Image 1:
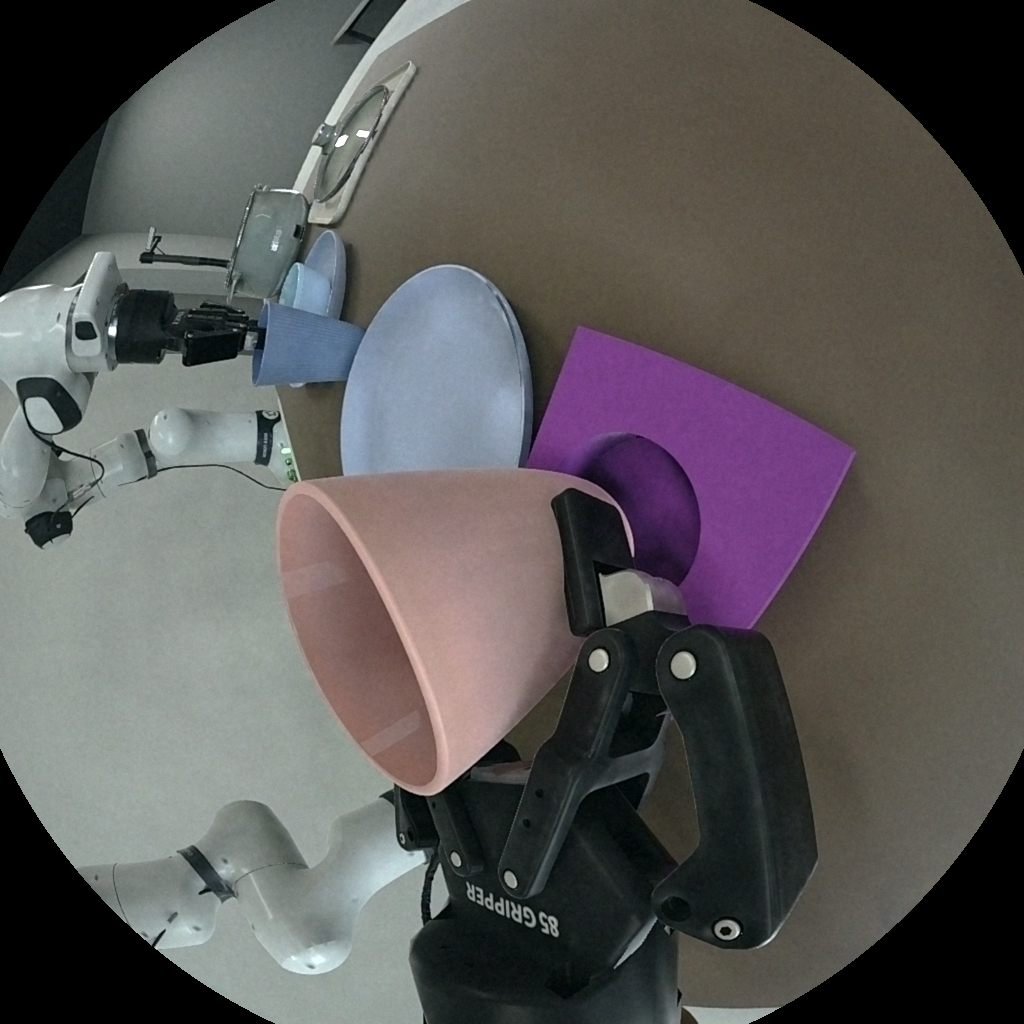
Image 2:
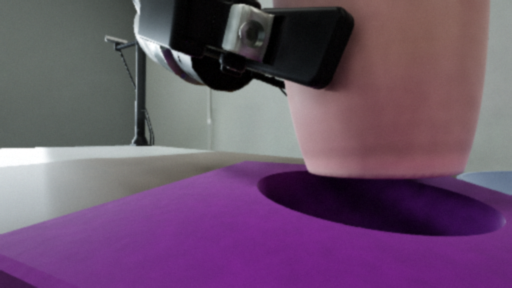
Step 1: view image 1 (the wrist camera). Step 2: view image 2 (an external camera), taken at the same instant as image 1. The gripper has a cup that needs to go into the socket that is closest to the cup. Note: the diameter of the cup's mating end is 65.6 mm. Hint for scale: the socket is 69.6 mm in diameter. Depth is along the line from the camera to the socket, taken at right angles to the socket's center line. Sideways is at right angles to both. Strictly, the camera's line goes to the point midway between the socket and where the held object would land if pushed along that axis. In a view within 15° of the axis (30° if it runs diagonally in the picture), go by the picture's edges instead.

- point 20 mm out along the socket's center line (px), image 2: [353, 133]
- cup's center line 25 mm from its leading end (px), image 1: [536, 560]
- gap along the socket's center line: 4.3 mm
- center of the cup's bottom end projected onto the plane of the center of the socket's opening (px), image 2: [372, 181]
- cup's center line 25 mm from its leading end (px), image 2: [368, 113]
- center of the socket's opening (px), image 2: [351, 187]
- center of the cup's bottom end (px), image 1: [573, 542]
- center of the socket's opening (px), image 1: [614, 523]
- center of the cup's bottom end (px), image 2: [372, 171]
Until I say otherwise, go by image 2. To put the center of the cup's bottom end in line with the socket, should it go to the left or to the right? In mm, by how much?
7.2 mm left
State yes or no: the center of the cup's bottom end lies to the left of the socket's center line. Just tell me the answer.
no
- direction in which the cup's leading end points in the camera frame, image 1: [0.65, -0.19, 0.74]
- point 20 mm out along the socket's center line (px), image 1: [585, 529]
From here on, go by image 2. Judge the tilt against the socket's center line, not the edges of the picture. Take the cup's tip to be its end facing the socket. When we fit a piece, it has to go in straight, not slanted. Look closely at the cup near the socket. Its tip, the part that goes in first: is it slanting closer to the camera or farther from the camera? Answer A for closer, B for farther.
A
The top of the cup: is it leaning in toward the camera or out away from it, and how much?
Out away from the camera, 3 degrees
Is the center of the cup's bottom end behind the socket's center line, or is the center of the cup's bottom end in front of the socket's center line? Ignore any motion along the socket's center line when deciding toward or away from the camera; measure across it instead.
behind
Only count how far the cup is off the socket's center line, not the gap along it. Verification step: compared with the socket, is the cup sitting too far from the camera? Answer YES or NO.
YES
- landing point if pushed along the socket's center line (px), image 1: [579, 541]
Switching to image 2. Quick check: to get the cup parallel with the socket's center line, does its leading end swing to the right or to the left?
left
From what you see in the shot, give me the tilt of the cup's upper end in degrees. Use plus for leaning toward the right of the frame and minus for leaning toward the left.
-6°
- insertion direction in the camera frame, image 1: [0.69, -0.09, 0.72]
